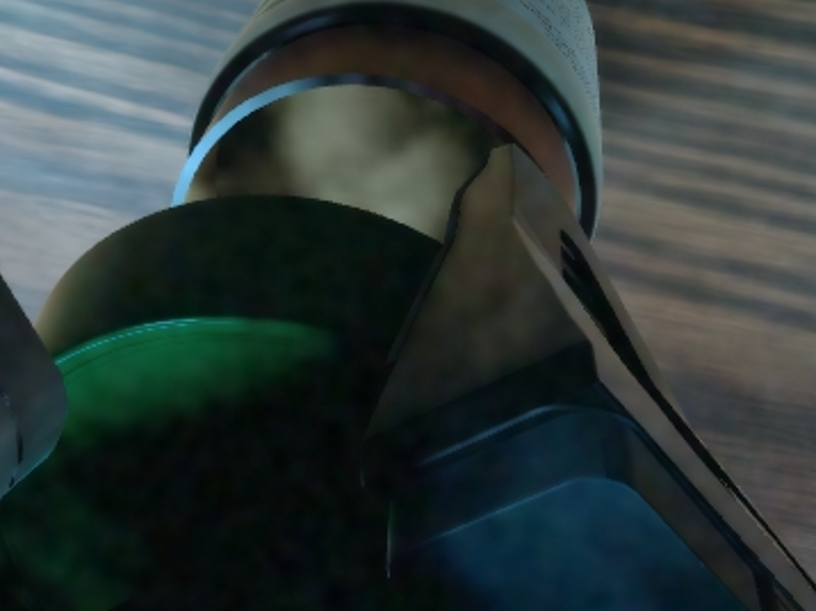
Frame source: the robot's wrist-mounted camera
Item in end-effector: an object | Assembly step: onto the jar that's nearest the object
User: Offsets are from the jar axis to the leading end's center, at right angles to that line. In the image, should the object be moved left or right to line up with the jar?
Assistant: Right
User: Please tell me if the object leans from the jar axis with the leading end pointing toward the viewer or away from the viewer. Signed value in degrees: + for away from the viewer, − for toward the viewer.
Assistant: -4.4
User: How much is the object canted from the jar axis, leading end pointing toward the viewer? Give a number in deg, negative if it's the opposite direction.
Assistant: 4.4
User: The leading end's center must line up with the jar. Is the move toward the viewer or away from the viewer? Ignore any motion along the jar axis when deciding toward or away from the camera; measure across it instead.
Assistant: Toward
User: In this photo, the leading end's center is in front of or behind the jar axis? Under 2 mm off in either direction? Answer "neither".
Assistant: Behind
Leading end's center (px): (291, 415)
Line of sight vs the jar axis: 33.5°
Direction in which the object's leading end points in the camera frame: [0.11, -0.48, 0.87]
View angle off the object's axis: 45.5°
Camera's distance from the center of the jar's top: 18.2 cm
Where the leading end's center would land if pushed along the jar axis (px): (333, 290)
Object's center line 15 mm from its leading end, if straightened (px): (262, 499)
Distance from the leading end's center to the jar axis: 7.3 mm
